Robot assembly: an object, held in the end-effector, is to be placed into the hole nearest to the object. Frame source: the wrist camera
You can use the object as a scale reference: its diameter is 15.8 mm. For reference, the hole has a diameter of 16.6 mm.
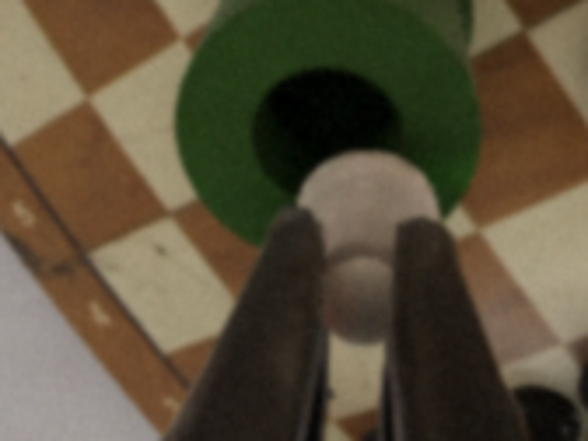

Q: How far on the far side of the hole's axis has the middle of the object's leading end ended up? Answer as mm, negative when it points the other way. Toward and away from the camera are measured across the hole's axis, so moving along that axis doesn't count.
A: +8.5
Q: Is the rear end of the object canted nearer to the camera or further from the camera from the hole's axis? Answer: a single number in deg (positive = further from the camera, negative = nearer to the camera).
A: -4
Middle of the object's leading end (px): (367, 213)
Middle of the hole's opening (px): (326, 138)
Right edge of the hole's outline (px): (403, 143)
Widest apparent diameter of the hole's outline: 152 px
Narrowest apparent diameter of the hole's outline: 135 px
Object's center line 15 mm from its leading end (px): (364, 278)
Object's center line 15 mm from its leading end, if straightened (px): (365, 286)
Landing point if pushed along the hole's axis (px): (367, 208)
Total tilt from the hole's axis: 4°
